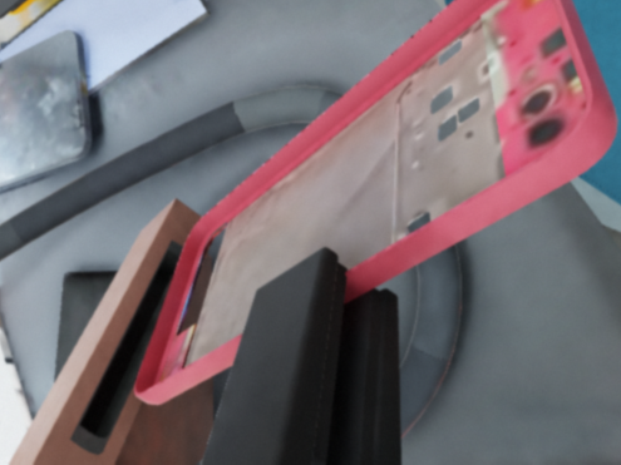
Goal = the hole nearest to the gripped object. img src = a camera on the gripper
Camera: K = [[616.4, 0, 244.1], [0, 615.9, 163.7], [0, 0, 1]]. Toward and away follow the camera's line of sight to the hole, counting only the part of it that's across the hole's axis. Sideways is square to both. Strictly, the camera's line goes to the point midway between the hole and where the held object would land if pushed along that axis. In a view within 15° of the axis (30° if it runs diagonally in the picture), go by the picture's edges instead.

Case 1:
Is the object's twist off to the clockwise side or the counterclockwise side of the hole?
counterclockwise
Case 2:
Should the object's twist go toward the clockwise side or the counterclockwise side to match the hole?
clockwise
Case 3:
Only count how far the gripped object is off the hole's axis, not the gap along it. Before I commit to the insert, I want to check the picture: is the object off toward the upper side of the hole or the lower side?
It's off toward the upper side in the picture.
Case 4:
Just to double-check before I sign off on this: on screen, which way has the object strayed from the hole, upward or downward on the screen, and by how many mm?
Upward, 1 mm
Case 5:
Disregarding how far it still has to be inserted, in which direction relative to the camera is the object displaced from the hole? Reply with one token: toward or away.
away
